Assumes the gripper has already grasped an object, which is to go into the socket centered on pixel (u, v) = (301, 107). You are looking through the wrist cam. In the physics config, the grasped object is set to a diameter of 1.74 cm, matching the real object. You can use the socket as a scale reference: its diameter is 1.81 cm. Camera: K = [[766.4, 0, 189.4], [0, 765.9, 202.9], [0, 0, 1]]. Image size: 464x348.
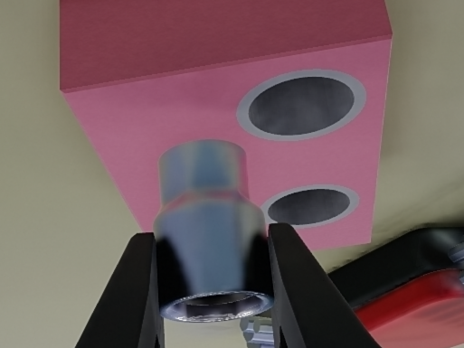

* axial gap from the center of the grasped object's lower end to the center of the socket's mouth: 10.4 mm
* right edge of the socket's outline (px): (354, 100)

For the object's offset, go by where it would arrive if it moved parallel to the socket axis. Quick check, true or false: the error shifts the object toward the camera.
True

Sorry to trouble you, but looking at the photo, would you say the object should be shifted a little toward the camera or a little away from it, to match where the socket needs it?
away

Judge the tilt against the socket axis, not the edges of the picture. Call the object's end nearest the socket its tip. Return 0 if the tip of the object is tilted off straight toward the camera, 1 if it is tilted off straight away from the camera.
0

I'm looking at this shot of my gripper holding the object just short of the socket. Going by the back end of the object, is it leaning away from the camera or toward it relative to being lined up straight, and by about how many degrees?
Away from the camera, 3.8°
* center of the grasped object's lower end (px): (201, 158)
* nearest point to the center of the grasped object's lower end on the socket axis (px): (309, 160)

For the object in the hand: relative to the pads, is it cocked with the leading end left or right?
left
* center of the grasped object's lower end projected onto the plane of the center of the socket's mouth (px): (196, 104)
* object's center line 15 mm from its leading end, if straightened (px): (210, 244)
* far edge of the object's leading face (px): (207, 176)
